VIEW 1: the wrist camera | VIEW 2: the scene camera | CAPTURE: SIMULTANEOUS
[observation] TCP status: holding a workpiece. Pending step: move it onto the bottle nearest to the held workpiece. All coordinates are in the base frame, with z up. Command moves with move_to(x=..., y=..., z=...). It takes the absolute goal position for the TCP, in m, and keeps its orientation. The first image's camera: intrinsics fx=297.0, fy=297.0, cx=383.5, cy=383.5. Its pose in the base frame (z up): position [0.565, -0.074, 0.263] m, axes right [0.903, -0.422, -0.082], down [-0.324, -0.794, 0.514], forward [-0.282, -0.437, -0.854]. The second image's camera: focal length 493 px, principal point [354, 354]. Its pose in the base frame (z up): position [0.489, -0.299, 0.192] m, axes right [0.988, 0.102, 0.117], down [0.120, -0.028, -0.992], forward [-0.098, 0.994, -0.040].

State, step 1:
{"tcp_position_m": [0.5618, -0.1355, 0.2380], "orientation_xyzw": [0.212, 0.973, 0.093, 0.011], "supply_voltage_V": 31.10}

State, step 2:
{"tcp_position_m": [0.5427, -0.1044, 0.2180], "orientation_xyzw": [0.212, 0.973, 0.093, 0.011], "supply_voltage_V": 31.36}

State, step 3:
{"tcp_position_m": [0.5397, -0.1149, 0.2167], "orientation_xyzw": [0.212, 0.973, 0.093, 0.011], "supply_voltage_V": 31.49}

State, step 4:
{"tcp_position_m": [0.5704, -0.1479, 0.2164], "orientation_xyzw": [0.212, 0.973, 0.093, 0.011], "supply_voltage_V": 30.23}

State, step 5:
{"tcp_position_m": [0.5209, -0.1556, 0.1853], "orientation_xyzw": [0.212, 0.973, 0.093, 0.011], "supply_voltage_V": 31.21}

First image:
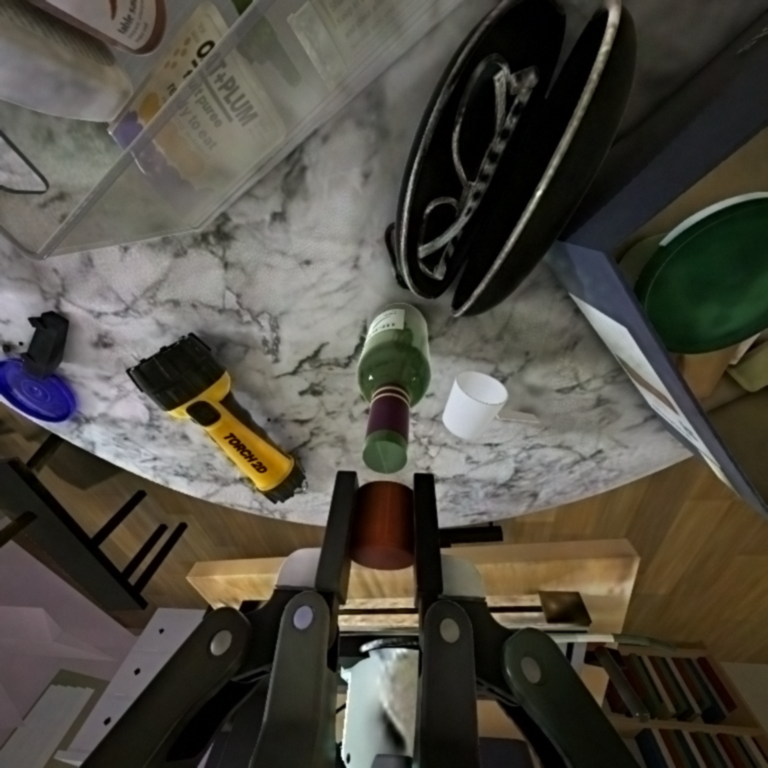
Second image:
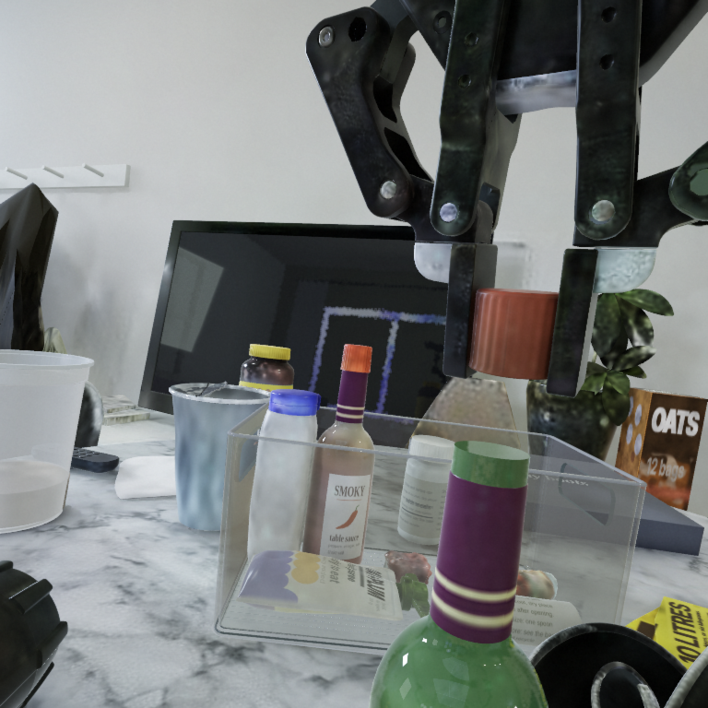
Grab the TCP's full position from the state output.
[0.5209, -0.1556, 0.1853]

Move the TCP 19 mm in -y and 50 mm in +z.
move_to(x=0.5209, y=-0.1746, z=0.2353)

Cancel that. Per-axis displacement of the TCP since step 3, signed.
[-0.0188, -0.0407, -0.0314]
